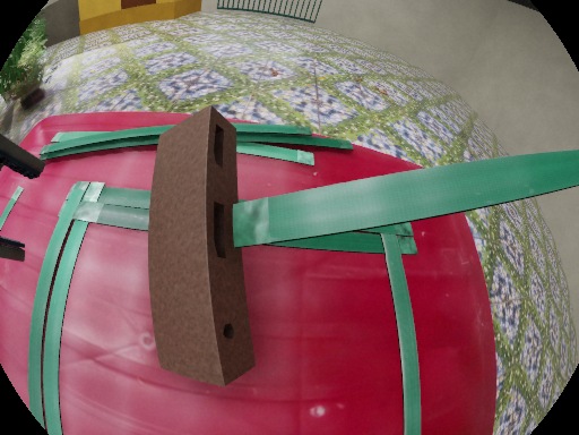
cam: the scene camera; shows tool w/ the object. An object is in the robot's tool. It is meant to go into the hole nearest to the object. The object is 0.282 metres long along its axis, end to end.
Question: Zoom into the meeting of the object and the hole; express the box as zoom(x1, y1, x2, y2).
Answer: zoom(170, 80, 420, 330)
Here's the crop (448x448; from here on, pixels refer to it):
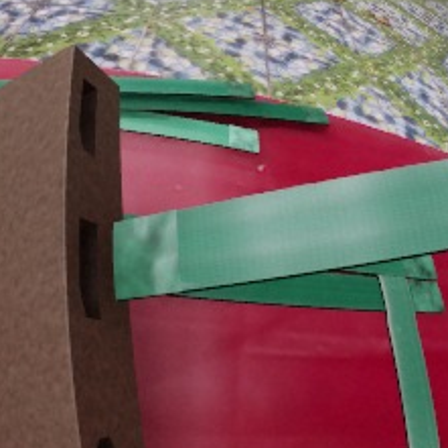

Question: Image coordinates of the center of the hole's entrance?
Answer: [88, 268]

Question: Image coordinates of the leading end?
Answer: [114, 260]

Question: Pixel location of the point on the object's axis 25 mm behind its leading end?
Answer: [237, 239]

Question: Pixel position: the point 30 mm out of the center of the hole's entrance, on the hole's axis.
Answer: [227, 235]

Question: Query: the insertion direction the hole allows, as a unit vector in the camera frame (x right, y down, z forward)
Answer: [-0.93, 0.21, 0.32]

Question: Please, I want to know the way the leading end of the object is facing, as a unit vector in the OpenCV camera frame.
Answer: [-0.94, 0.16, 0.30]

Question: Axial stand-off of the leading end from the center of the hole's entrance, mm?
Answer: 6.6 mm

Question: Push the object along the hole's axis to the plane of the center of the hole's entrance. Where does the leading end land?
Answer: [89, 267]

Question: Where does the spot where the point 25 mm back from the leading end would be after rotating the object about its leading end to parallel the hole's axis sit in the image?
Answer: [235, 232]

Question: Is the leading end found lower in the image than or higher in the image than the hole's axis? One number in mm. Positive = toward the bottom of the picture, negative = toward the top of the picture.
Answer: -0.2

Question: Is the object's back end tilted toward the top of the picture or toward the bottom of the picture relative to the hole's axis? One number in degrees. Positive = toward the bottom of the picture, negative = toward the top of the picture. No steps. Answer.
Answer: 3

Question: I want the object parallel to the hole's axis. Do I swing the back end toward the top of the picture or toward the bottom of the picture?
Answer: Up
